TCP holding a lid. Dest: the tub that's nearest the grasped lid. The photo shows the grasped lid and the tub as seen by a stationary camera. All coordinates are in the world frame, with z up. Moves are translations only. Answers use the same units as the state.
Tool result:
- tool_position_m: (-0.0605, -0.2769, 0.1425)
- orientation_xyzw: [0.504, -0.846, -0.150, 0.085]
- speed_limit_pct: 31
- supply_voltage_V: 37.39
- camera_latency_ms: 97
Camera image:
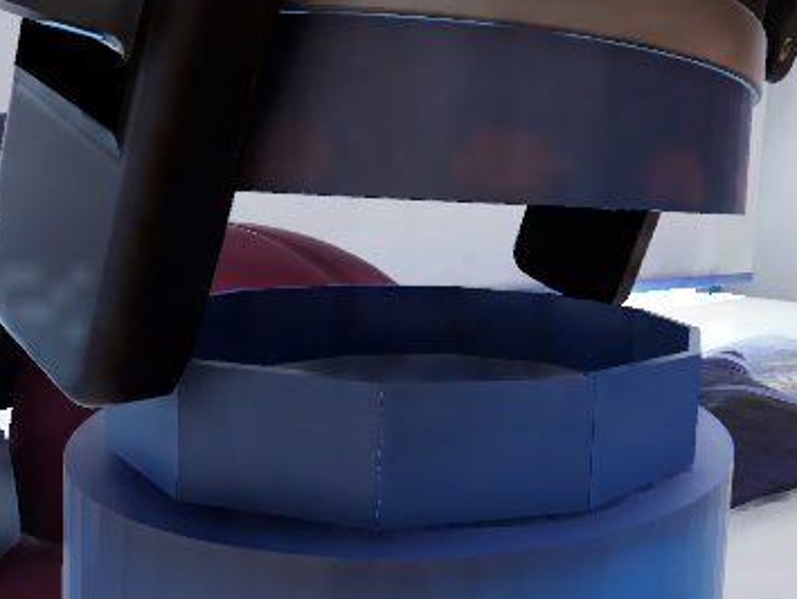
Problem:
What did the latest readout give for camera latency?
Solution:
97 ms
